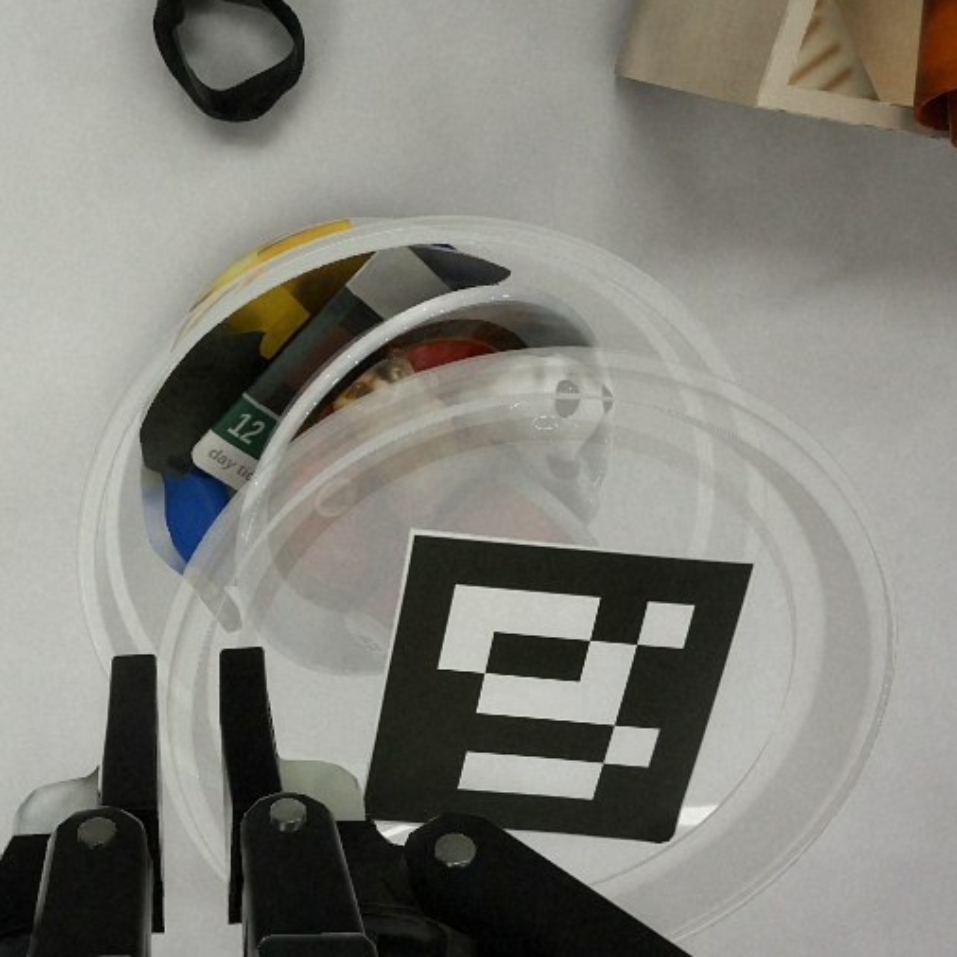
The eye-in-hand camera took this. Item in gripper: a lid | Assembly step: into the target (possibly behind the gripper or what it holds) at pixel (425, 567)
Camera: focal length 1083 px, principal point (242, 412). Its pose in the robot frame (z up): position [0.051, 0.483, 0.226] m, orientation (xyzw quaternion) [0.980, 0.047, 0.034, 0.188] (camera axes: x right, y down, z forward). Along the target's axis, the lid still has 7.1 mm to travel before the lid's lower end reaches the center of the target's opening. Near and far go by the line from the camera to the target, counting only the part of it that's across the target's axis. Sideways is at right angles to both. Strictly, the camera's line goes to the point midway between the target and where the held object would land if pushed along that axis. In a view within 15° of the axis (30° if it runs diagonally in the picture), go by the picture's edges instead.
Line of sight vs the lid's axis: 38 degrees

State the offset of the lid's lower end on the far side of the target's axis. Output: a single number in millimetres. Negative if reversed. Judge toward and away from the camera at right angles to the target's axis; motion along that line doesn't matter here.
23

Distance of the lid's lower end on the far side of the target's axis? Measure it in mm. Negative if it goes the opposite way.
23
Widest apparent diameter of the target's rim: 663 px
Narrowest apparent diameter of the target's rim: 568 px
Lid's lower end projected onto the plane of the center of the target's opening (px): (503, 656)
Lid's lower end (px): (515, 681)

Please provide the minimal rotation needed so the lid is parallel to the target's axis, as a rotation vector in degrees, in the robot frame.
[1, 1, 0]

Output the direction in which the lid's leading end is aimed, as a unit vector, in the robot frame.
[0.01, -0.02, -1.00]
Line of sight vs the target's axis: 32 degrees

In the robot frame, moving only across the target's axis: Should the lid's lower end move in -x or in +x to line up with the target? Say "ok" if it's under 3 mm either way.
-x

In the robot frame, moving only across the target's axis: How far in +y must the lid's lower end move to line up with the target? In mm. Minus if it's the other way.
17
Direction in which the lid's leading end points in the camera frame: [-0.04, -0.35, 0.93]

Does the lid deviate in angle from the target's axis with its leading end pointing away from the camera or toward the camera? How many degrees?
Away, 1 degree

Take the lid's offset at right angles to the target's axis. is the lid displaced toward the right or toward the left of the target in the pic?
toward the right

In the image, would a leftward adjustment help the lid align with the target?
Yes
